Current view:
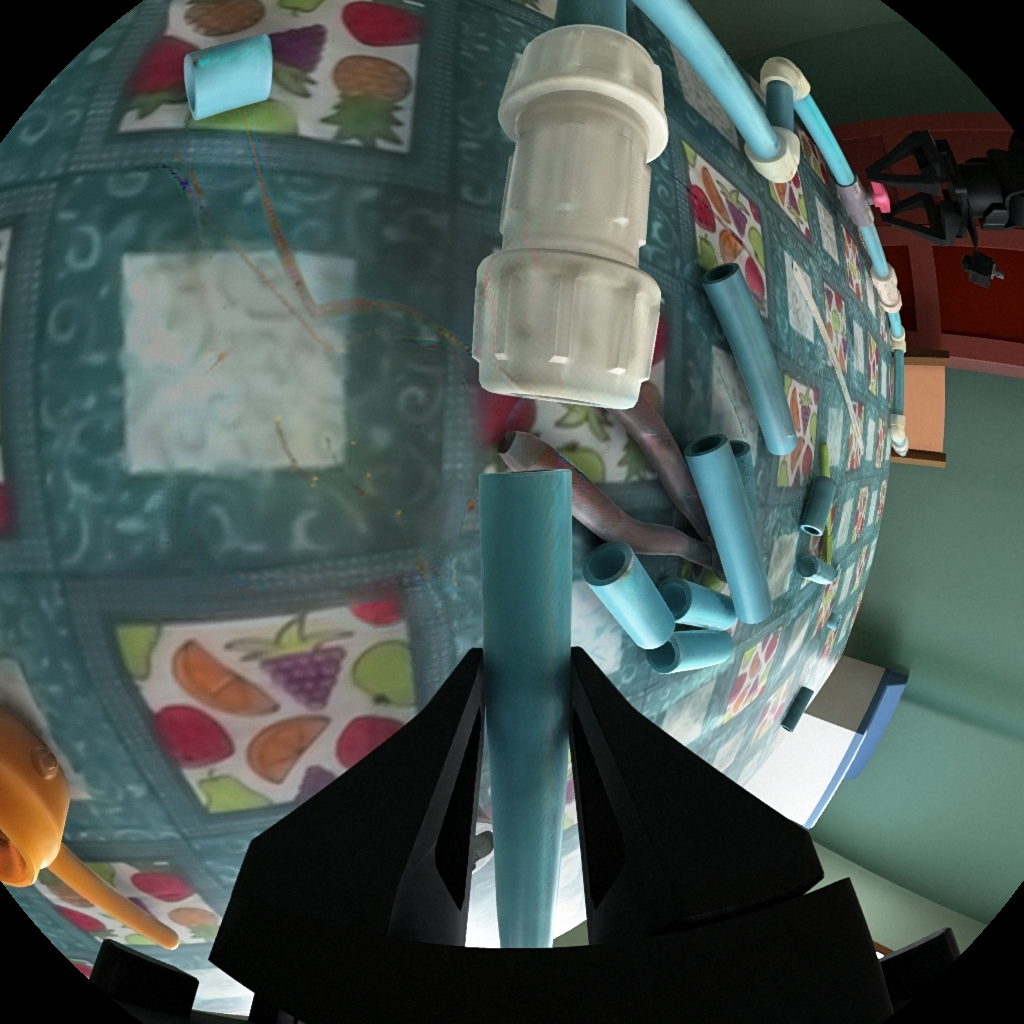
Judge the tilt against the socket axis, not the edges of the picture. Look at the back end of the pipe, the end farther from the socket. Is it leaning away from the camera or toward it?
Toward it

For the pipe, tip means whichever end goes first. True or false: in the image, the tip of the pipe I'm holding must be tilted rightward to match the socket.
True

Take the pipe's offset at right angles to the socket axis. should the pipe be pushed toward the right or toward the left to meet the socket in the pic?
toward the right

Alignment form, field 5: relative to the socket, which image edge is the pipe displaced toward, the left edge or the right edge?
Left edge
